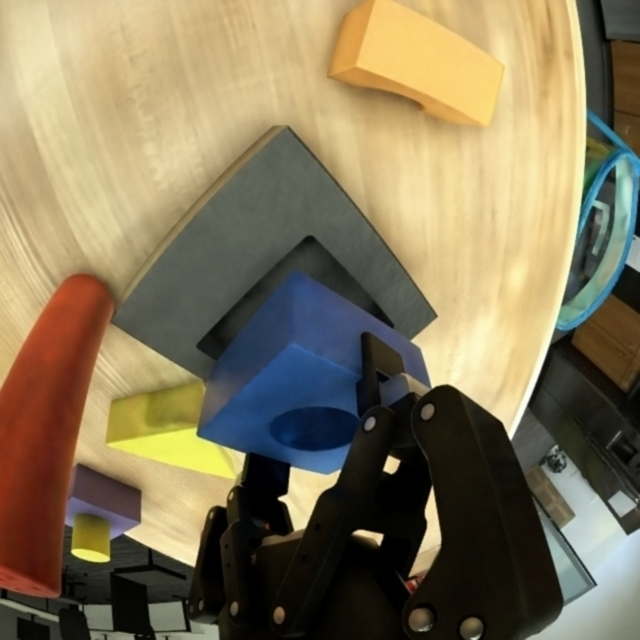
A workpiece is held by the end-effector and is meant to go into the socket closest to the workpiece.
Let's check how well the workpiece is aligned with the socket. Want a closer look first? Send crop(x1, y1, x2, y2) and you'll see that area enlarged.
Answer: crop(90, 170, 420, 500)
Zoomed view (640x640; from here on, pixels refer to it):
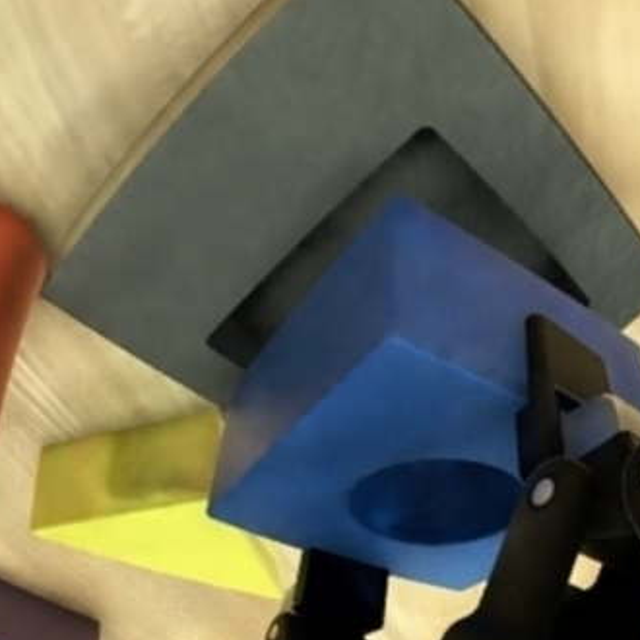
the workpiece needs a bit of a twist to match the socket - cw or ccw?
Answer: cw
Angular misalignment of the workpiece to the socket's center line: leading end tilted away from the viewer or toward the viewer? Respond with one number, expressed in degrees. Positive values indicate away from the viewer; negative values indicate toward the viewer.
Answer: -4
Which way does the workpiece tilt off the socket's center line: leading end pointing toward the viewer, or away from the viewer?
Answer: Toward
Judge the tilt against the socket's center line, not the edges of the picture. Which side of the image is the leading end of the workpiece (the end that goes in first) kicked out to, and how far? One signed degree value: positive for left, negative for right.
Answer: -17°
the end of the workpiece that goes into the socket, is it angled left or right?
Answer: right
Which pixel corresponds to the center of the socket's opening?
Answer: [412, 322]
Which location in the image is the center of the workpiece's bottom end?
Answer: [434, 371]
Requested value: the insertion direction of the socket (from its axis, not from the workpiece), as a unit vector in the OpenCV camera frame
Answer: [-0.29, -0.54, 0.79]
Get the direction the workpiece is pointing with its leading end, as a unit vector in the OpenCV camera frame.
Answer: [-0.03, -0.67, 0.74]
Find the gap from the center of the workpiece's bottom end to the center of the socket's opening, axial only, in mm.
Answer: 19.9 mm
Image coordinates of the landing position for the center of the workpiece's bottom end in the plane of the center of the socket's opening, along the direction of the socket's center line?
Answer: [414, 324]
